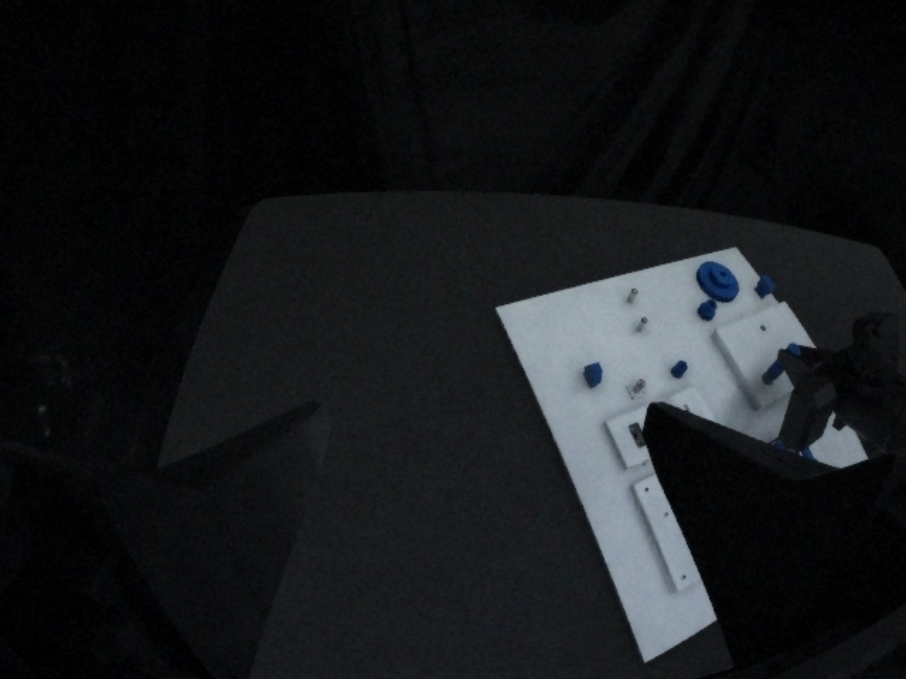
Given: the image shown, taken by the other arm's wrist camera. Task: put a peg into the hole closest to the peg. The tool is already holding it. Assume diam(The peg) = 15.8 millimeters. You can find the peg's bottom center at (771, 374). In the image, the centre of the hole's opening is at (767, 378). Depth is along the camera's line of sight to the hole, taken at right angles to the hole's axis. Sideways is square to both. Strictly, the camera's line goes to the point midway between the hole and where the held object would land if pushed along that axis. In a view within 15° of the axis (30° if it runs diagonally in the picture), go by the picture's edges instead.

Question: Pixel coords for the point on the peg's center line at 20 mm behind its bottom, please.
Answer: (781, 364)
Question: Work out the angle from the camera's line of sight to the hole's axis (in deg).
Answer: 48
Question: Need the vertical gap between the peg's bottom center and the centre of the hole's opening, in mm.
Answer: 12.3
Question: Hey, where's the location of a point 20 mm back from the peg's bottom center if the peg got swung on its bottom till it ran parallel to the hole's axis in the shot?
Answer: (781, 365)
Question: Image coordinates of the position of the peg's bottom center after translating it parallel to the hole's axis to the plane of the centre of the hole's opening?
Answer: (765, 379)
